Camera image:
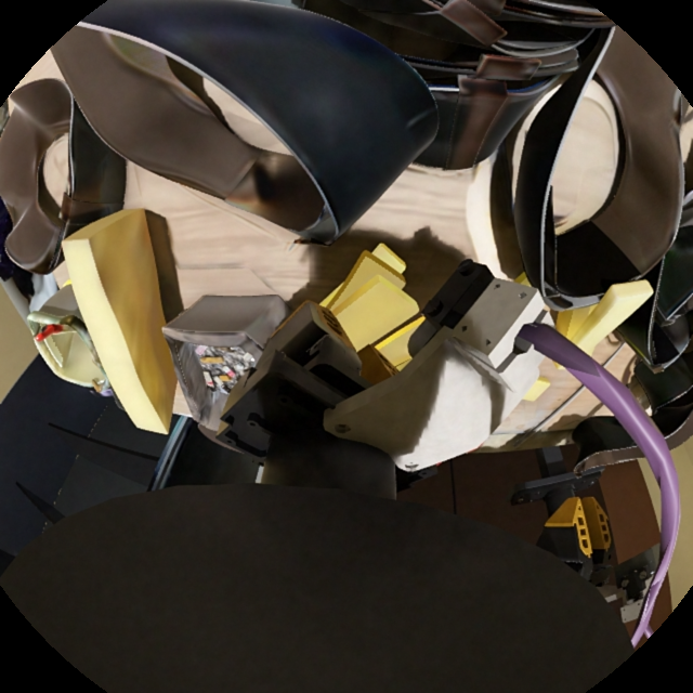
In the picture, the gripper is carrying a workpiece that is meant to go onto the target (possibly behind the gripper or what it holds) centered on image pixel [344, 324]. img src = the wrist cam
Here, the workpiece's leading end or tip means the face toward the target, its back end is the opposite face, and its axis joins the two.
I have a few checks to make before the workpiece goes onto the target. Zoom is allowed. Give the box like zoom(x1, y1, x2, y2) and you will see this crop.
zoom(240, 190, 480, 430)
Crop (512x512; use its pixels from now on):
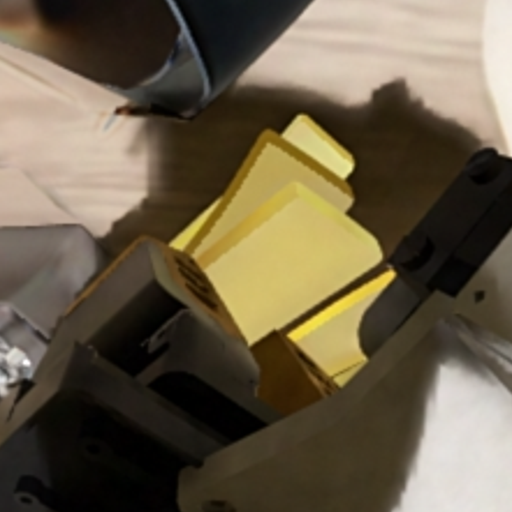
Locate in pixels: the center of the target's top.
(222, 286)
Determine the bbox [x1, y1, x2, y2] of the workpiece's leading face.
[94, 169, 375, 389]
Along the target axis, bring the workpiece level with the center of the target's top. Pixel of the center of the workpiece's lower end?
(222, 293)
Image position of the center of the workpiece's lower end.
(221, 295)
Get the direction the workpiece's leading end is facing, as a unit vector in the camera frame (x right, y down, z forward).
[0.11, -0.67, 0.74]
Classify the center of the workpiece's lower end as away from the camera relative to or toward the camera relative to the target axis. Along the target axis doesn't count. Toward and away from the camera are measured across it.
Away
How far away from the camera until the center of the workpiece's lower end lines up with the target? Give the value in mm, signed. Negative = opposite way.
-2.8
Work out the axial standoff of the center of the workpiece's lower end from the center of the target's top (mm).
1.1
